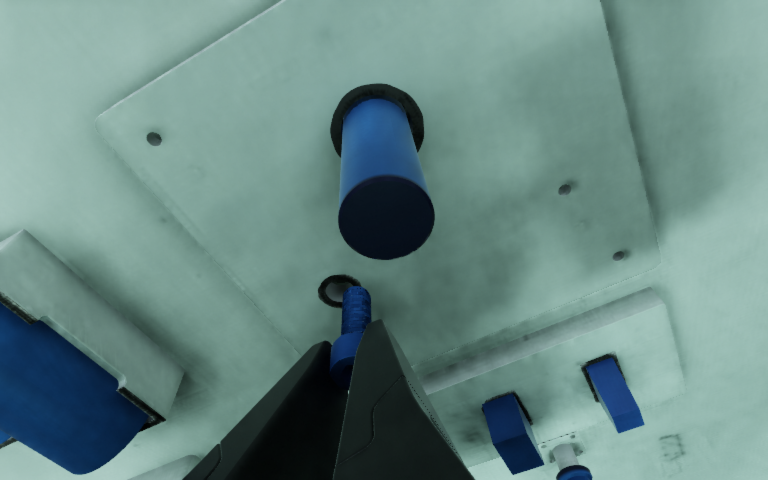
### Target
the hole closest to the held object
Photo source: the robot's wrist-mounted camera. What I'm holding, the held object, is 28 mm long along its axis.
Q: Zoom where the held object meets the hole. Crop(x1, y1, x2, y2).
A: crop(300, 250, 430, 380)
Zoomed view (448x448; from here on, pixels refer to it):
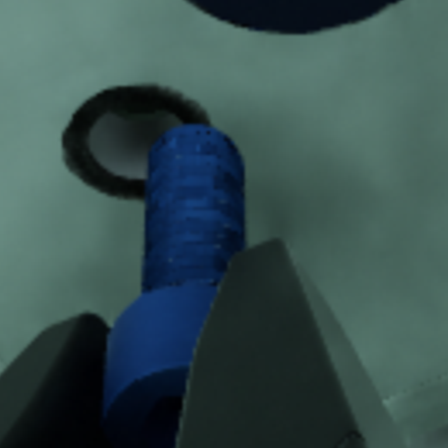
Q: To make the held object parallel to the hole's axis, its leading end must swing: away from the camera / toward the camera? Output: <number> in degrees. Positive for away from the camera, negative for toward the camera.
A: 0.5
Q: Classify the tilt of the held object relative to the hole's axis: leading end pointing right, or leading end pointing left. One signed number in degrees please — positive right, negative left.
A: 0.8
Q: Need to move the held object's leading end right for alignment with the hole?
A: no
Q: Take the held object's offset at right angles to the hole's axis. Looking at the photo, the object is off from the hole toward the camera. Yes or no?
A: Yes
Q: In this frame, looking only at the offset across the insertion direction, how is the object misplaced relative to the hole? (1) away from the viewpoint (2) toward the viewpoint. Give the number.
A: 2
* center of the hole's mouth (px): [139, 144]
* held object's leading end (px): [195, 161]
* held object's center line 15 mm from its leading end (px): [194, 293]
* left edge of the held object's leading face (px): [147, 161]
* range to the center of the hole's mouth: 14.0 cm
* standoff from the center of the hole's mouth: 4.6 mm
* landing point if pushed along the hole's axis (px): [195, 126]
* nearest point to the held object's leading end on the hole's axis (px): [138, 180]
